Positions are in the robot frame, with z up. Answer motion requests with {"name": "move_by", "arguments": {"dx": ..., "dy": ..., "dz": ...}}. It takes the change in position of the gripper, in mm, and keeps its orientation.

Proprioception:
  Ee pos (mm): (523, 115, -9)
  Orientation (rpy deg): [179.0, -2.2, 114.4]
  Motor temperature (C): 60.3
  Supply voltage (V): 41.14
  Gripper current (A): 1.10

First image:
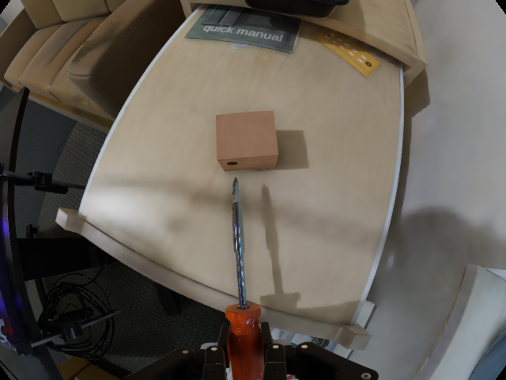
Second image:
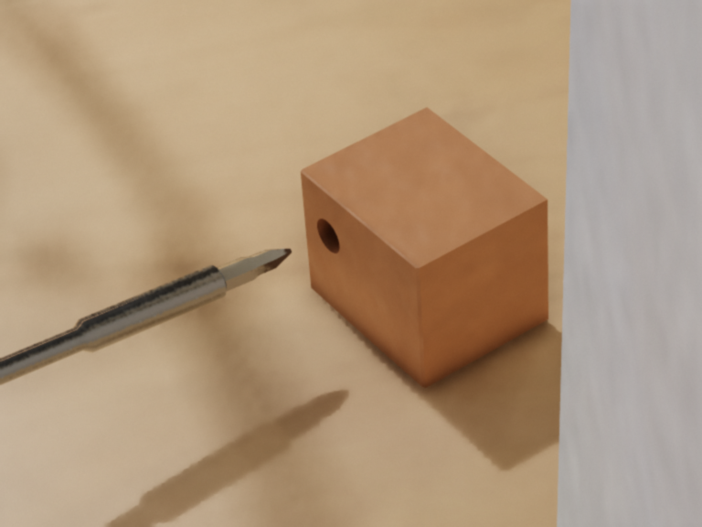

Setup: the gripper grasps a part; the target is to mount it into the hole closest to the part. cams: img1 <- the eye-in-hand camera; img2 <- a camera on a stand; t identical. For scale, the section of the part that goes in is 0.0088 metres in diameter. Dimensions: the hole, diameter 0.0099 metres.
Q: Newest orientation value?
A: [179.0, -2.2, 114.4]
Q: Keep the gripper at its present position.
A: {"name": "move_by", "arguments": {"dx": 0, "dy": 0, "dz": 0}}
